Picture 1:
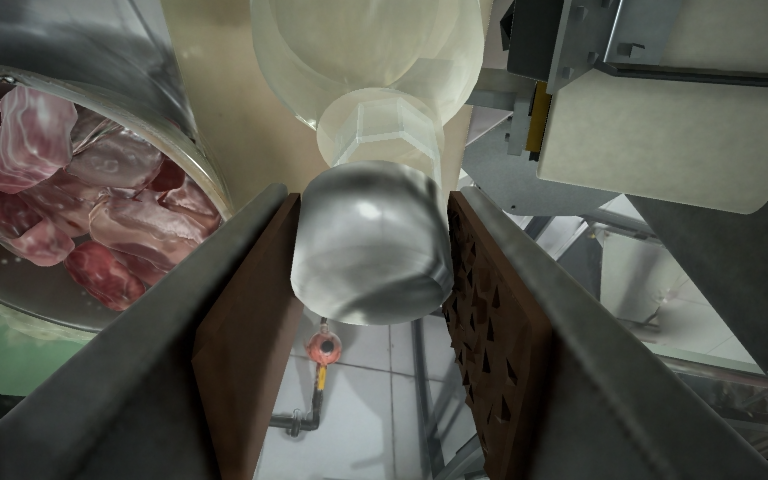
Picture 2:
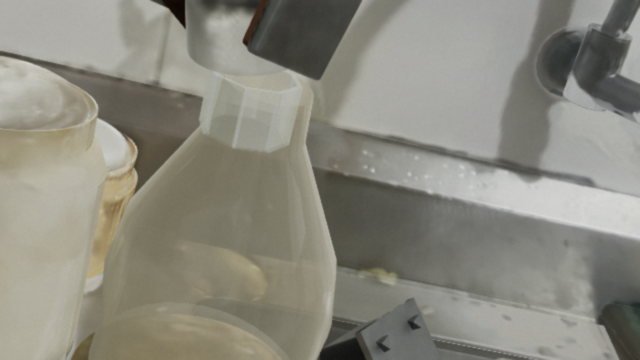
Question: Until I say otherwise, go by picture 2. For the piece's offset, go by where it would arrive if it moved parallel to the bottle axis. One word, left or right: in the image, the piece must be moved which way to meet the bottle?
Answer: right
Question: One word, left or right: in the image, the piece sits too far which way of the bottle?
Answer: left
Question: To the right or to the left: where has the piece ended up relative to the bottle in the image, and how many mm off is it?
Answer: To the left, 4.1 mm
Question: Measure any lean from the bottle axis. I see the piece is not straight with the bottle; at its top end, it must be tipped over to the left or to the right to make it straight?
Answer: It must be tipped to the right.
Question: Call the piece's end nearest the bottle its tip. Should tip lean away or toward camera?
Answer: toward
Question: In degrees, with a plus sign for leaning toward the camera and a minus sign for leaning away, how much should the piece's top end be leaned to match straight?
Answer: -10.9°
